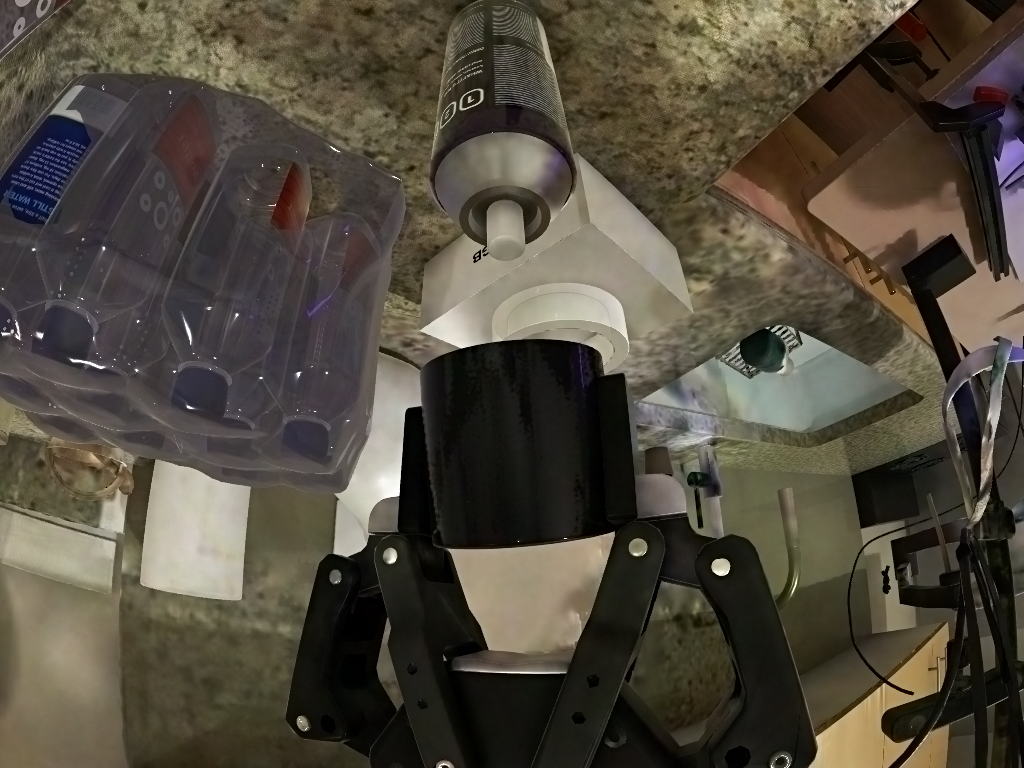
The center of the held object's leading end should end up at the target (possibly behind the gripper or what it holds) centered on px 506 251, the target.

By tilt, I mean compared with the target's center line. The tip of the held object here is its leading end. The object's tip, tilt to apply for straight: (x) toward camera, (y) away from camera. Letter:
y
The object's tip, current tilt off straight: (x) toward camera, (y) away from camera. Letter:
x
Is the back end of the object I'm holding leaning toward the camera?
No.
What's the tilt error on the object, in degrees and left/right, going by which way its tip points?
3.3° left
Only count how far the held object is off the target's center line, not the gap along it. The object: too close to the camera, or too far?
Too far
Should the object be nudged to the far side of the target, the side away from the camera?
No
